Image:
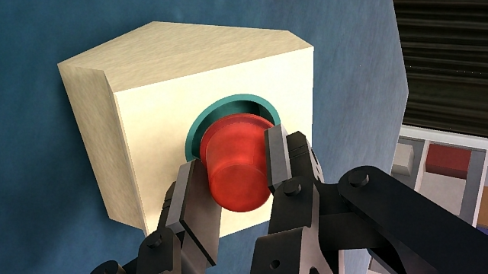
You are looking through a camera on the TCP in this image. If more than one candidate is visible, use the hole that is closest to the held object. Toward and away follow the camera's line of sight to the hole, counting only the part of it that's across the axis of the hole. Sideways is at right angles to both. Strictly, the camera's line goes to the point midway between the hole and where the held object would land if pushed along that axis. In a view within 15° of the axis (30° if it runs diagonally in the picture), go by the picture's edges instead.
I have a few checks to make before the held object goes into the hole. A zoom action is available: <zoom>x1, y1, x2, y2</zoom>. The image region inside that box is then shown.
<zoom>140, 50, 320, 230</zoom>
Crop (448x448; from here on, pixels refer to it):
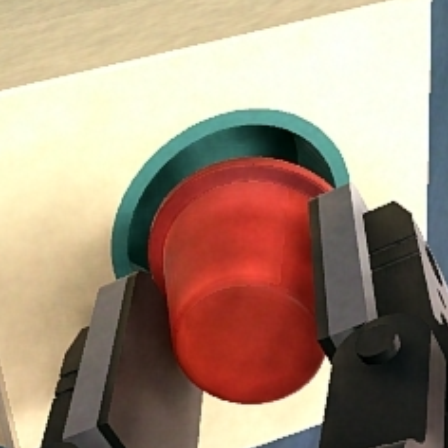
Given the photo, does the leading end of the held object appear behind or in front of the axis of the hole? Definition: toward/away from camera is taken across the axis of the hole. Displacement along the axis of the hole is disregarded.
in front
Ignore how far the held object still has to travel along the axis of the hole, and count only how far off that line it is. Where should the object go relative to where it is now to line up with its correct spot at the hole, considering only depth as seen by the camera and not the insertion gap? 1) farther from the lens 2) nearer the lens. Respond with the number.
1
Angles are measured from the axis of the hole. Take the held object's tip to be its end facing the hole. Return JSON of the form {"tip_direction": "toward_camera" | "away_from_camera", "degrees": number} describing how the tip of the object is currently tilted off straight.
{"tip_direction": "away_from_camera", "degrees": 14}
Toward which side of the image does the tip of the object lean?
Right
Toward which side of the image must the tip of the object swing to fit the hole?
Left
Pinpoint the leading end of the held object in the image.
(254, 249)
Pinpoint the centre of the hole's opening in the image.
(235, 227)
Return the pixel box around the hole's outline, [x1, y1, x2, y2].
[127, 124, 336, 322]
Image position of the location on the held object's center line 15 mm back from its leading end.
(251, 302)
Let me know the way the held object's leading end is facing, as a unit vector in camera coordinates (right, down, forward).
[0.02, -0.50, 0.87]
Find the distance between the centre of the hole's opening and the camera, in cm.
19.0 cm
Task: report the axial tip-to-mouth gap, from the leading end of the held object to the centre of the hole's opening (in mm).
8
